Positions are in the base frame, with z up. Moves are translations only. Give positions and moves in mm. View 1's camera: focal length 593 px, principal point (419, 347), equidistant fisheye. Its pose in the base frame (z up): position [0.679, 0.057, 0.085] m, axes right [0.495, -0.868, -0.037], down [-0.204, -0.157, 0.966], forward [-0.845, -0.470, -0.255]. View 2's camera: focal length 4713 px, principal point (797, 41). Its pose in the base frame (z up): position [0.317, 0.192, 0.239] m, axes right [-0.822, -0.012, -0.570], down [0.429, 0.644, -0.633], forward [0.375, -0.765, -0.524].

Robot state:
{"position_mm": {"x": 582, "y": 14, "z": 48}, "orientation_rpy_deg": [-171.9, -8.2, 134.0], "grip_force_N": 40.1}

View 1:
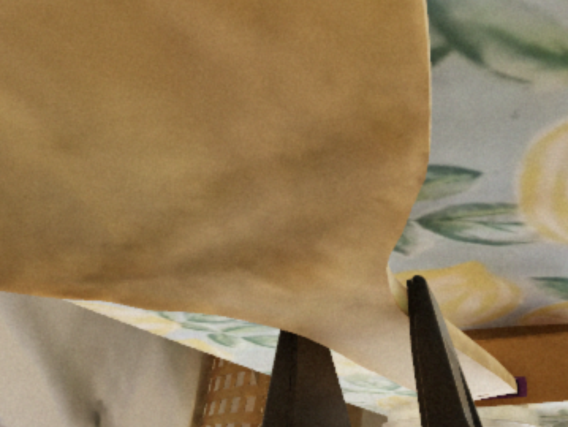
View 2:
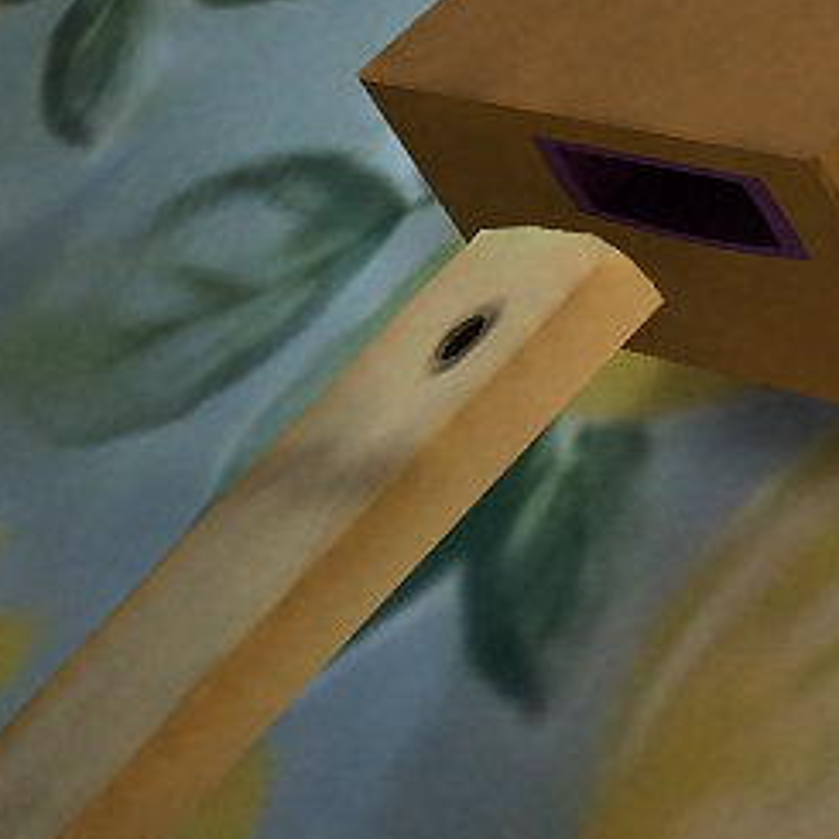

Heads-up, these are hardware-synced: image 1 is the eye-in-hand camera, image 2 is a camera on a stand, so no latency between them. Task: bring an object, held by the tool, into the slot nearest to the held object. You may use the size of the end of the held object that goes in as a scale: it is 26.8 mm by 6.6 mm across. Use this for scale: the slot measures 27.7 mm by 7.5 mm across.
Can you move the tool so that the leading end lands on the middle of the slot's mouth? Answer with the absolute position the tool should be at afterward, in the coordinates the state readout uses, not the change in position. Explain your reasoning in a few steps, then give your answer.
Now at {"x": 582, "y": 14, "z": 48}
Move by {"x": -6, "y": -5, "z": -2}
x: 582 - 6 = 576
y: 14 - 5 = 9
z: 48 - 2 = 46
Final answer: {"x": 576, "y": 9, "z": 46}
